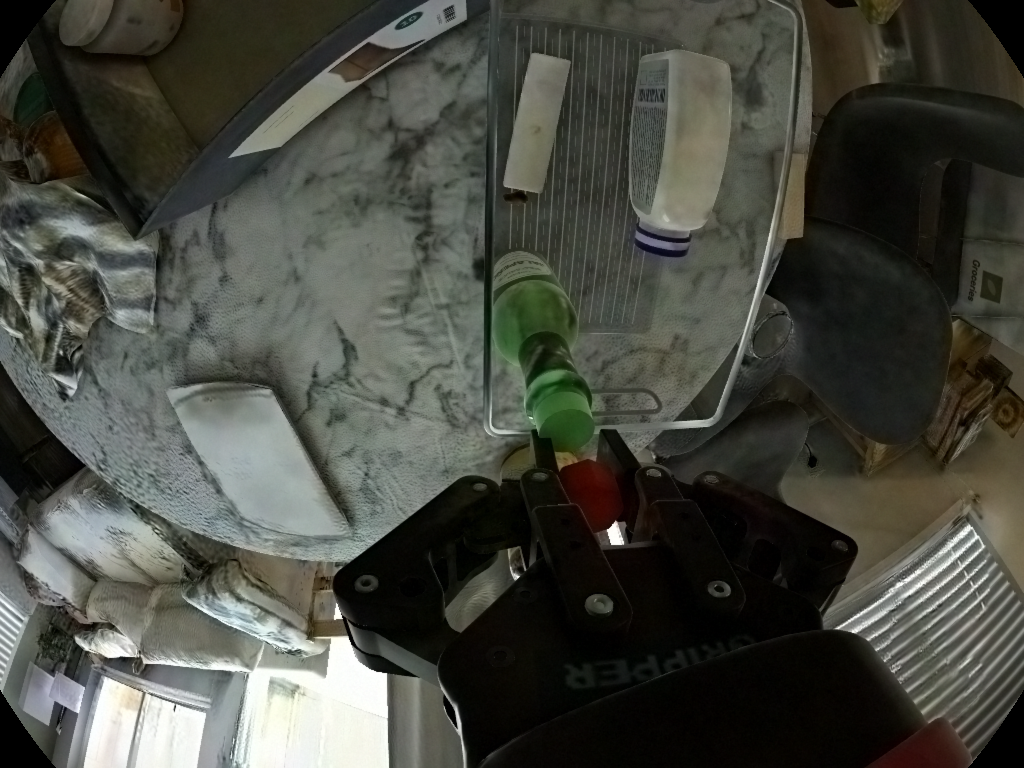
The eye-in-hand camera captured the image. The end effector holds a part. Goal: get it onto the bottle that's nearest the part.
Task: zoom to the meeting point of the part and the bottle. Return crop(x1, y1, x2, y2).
crop(500, 410, 670, 580)
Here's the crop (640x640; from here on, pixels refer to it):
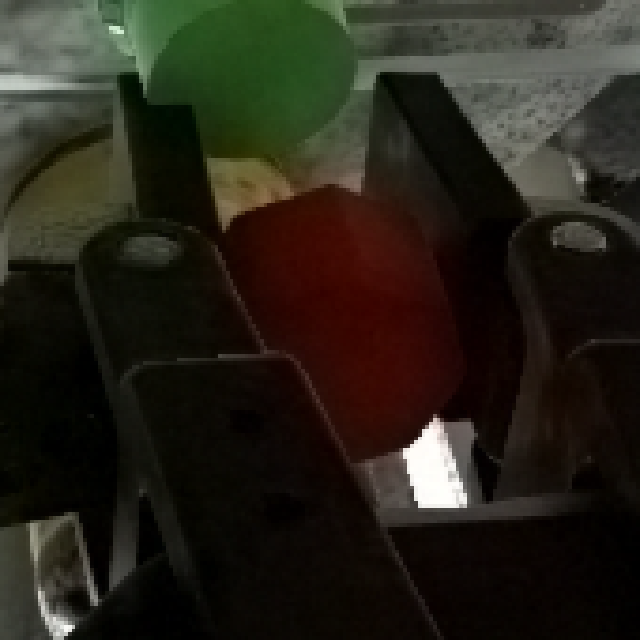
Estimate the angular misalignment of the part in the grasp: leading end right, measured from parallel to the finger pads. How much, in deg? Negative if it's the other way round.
0
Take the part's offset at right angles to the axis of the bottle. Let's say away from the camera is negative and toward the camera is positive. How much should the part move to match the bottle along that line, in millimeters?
+9.2 mm
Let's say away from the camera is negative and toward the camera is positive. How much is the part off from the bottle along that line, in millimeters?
-9.2 mm
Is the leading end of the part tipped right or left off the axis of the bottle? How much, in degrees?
right, 1°
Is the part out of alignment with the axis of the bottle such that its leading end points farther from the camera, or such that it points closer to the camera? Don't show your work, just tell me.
farther
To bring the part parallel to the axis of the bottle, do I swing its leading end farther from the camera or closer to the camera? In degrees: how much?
closer, 12°
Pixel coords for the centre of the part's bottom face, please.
(316, 292)
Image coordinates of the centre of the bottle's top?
(253, 82)
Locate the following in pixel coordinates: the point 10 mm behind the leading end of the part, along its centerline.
(334, 359)
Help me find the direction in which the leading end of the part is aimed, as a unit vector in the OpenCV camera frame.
[-0.02, -0.39, 0.92]
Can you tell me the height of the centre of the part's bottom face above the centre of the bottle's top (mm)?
21.0 mm
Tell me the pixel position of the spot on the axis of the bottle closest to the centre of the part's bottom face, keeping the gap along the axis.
(297, 231)
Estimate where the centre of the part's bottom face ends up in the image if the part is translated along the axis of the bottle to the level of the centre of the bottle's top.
(272, 144)
